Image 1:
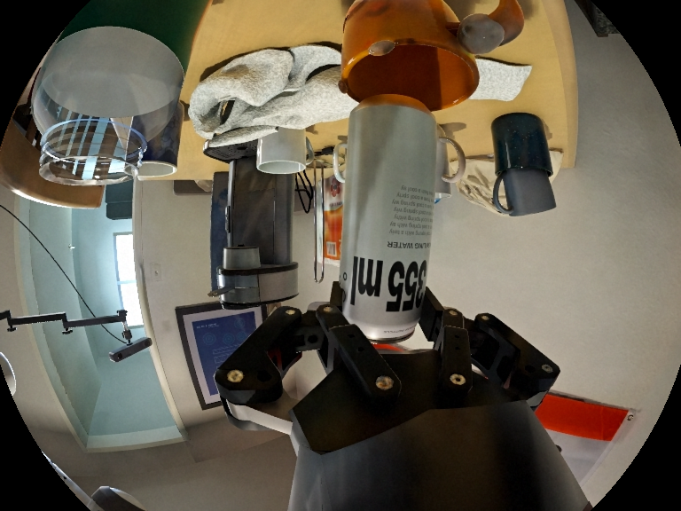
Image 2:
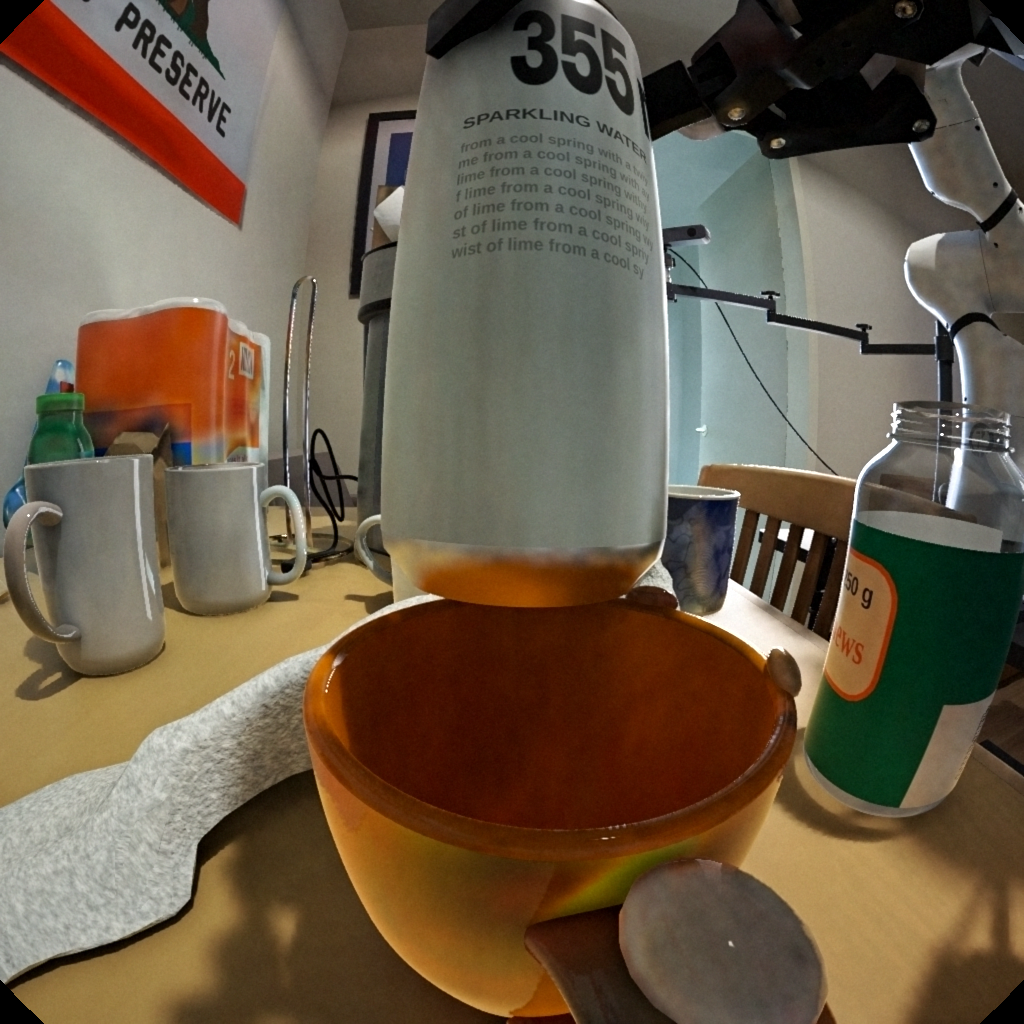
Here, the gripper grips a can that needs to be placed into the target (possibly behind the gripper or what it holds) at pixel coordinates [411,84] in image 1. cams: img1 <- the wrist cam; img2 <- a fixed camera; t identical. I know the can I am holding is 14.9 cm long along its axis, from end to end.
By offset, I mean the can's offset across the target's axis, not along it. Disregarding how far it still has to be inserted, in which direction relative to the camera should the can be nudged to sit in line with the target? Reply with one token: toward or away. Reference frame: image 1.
toward

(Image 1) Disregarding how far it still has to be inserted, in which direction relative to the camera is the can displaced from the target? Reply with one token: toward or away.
away

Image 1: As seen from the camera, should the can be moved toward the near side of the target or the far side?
near

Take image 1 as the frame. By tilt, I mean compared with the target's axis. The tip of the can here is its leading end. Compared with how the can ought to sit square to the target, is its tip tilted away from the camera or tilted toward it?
Toward it

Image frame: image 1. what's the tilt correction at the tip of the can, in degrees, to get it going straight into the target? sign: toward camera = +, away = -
-3°

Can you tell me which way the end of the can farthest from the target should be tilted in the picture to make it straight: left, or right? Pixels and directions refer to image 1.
Right

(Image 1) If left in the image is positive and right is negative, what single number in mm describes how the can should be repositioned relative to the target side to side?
-13.6 mm

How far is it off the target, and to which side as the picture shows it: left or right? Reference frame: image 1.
13.6 mm to the left
